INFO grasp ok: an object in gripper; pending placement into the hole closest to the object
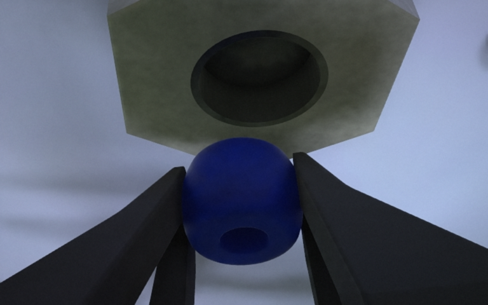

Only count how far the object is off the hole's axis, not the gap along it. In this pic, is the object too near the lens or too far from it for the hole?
Too far
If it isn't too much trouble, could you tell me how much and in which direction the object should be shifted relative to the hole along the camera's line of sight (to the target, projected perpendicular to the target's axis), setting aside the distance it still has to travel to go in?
12 mm toward the camera
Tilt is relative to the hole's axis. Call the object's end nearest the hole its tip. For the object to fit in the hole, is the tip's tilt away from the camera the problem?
Yes
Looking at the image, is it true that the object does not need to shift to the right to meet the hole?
No
